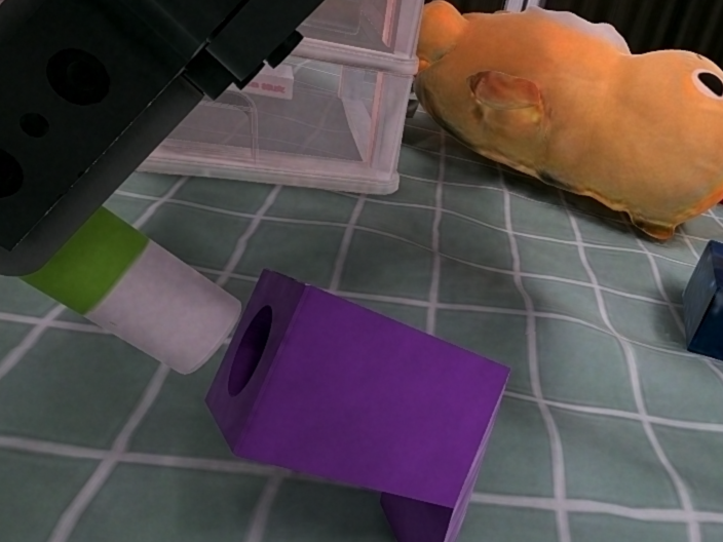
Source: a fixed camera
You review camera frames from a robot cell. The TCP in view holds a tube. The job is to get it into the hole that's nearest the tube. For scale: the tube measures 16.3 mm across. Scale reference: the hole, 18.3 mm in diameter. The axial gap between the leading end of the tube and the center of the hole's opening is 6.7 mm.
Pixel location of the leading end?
(213, 338)

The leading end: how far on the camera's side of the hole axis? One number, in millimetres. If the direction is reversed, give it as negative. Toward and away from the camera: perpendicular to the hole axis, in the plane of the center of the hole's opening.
0.0

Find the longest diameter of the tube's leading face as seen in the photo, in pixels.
93 px

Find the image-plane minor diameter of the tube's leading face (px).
22 px

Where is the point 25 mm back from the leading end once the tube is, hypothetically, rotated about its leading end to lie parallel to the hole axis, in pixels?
(57, 285)

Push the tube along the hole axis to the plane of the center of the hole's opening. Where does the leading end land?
(249, 350)

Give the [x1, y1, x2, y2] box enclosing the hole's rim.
[228, 305, 272, 396]

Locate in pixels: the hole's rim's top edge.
(268, 304)

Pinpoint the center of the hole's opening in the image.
(249, 350)

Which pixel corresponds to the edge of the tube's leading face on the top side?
(241, 302)

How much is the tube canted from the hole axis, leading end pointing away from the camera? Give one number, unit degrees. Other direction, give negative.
3

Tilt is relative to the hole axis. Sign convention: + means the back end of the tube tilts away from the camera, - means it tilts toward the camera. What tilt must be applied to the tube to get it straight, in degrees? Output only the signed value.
+3

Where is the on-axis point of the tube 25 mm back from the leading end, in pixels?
(80, 252)

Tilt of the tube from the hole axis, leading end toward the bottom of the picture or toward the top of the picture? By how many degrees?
down, 14°

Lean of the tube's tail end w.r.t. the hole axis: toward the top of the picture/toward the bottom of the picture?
up
